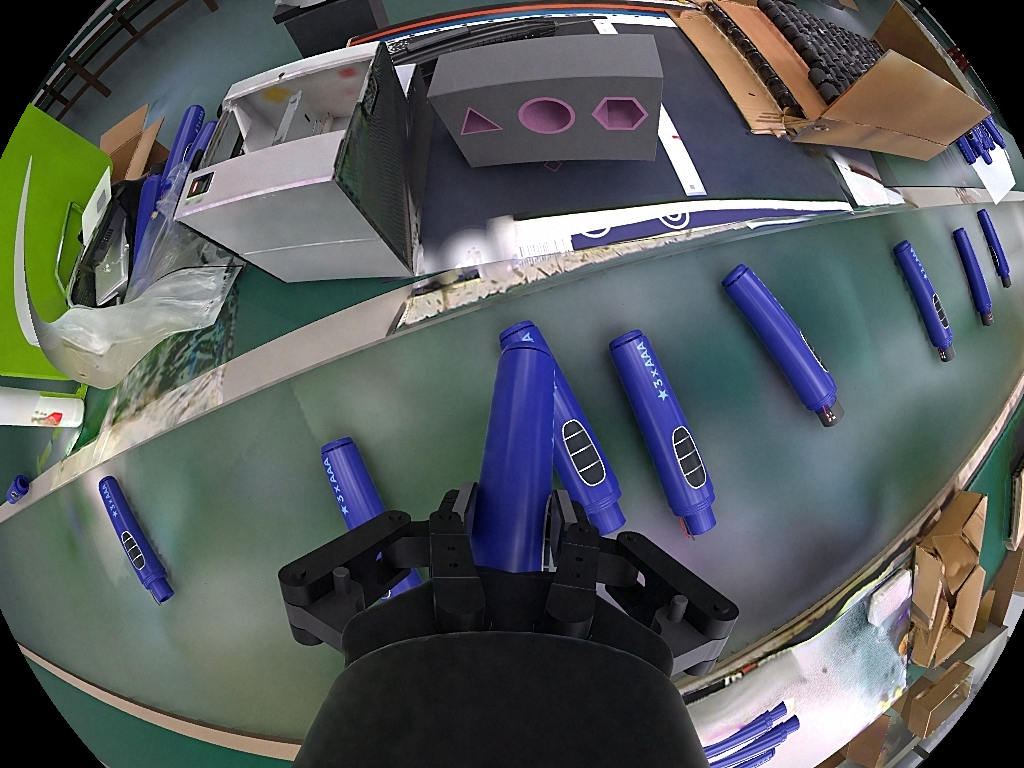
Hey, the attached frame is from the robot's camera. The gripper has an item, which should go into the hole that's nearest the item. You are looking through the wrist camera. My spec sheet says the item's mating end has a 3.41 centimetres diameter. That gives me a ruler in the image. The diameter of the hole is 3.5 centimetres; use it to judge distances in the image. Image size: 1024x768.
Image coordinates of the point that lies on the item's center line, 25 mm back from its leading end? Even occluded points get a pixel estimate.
(523, 391)
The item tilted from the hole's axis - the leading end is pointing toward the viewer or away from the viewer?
away
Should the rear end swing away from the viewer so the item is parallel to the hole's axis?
yes
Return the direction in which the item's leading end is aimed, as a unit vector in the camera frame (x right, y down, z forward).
[0.09, -0.89, 0.45]
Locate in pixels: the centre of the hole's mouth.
(546, 116)
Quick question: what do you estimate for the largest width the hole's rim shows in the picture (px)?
48
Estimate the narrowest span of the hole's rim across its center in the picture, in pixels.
31
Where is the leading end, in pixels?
(527, 352)
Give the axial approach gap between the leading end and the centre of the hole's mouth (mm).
177
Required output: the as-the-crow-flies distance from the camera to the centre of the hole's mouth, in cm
30.3 cm
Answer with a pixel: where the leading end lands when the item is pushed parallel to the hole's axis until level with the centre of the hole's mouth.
(542, 116)
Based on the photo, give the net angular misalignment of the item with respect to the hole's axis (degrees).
23
